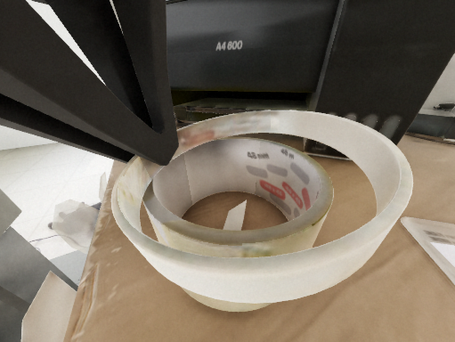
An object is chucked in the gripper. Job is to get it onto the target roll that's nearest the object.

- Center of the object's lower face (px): (243, 170)
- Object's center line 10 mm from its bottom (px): (241, 148)
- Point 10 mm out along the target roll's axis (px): (234, 147)
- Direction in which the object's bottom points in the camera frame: [0.15, 0.82, 0.55]
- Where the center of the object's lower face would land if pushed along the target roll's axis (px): (243, 184)
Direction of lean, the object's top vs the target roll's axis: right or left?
Left
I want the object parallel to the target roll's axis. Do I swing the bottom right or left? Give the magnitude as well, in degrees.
Left, 8°
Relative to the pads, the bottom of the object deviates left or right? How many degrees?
Right, 1°
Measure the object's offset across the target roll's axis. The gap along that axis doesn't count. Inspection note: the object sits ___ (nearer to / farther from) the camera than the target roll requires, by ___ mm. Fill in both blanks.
Nearer to, 16 mm
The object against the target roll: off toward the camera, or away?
toward the camera
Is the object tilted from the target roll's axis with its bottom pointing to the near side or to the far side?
Far side
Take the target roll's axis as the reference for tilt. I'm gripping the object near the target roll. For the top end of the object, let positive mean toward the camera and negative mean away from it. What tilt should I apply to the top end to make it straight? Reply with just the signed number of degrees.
-3
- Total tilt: 8°
